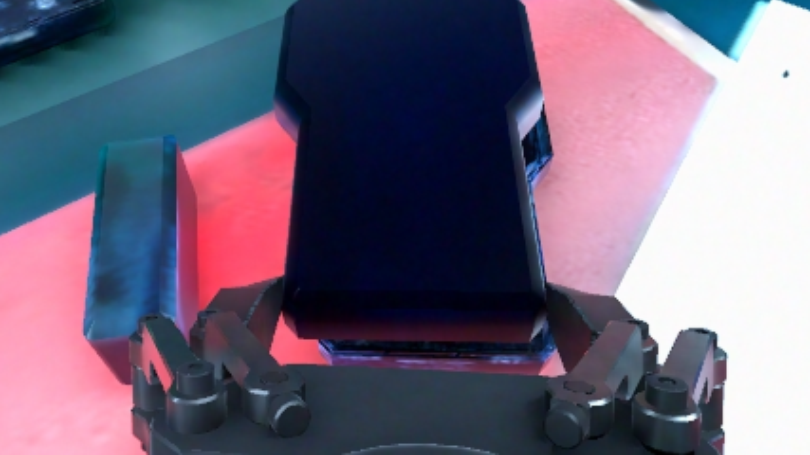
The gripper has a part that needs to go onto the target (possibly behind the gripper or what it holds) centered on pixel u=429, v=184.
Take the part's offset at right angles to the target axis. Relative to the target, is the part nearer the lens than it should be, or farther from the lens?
Nearer

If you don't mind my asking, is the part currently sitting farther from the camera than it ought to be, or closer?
closer

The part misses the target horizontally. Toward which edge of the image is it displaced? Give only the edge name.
left

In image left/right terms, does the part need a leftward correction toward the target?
No

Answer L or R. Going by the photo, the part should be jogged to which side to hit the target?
R
